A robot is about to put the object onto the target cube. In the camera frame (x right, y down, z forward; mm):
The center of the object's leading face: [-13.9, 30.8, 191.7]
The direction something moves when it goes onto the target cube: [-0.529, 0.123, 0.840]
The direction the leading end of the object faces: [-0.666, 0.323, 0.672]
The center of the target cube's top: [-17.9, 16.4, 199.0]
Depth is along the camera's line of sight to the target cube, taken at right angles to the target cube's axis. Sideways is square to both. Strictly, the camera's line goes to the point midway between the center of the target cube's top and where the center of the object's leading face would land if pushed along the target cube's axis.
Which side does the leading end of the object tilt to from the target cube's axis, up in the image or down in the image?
Down
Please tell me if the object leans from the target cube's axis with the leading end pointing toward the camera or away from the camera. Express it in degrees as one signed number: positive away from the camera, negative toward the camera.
-11.8
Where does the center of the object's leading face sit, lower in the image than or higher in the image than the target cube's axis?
Lower
